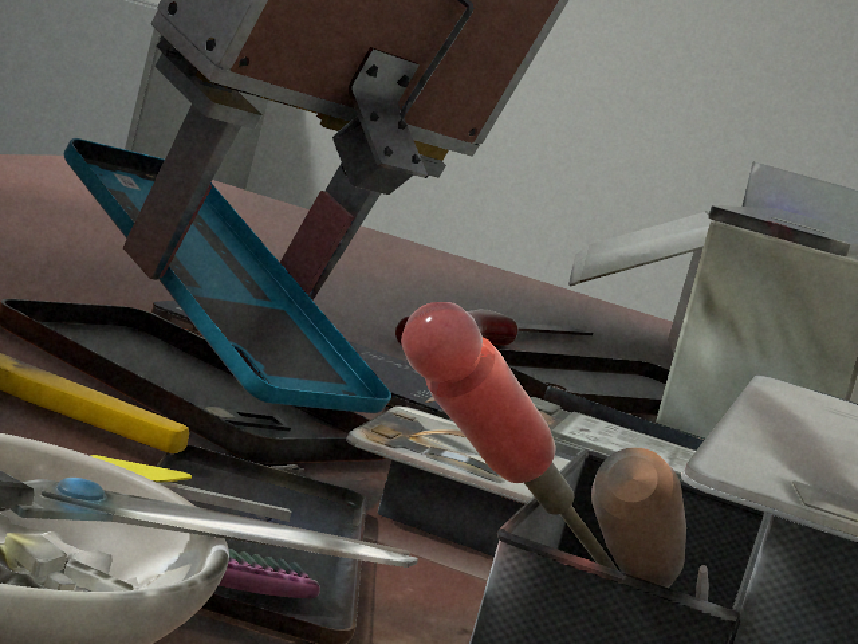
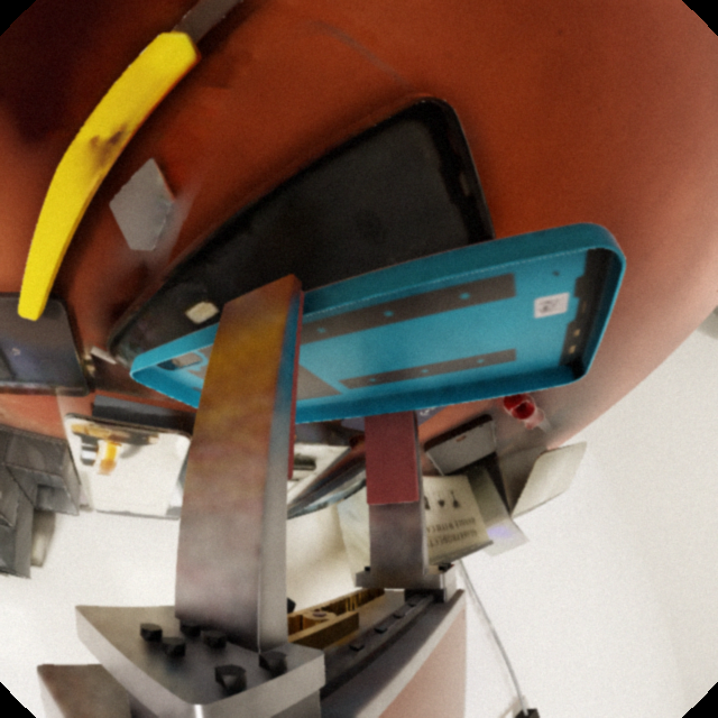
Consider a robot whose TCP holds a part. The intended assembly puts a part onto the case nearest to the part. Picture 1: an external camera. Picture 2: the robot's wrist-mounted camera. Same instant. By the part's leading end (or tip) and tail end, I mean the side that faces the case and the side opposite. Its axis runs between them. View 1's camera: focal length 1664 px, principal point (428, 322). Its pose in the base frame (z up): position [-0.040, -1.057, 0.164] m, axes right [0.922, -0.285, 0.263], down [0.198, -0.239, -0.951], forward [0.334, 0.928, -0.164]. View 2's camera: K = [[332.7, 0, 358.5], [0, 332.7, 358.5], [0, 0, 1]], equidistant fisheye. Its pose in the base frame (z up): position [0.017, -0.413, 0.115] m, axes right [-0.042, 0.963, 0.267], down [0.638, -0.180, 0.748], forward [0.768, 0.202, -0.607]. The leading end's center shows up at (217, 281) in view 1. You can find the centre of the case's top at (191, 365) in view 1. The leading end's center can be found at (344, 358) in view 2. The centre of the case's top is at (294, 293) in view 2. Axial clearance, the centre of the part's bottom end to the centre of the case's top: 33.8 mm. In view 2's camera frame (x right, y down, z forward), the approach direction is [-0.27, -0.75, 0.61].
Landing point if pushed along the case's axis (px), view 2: (325, 296)
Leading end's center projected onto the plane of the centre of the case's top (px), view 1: (197, 359)
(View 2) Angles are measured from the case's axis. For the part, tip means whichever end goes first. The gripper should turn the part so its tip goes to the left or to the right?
So the tip goes to the left.
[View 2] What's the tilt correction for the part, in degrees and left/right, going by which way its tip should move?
18° left
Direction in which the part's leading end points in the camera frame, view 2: [0.02, -0.90, 0.45]
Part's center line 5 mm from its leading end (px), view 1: (223, 271)
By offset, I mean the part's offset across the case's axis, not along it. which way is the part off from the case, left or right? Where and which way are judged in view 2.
right
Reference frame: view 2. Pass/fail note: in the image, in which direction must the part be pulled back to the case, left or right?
Left
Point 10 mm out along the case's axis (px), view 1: (197, 341)
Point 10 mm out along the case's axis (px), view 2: (298, 309)
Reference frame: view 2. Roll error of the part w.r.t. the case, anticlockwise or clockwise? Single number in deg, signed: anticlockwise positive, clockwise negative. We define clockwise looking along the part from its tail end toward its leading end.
-1
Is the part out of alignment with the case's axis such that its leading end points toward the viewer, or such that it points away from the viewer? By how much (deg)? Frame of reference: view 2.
Toward, 11°
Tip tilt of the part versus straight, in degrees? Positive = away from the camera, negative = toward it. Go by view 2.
-11°
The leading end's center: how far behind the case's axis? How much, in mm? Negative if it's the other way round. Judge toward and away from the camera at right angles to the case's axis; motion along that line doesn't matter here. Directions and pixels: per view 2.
5.9
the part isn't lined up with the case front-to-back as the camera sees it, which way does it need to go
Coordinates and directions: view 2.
forward, toward the camera
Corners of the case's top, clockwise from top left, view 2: (96, 352), (446, 83), (501, 253), (223, 418)
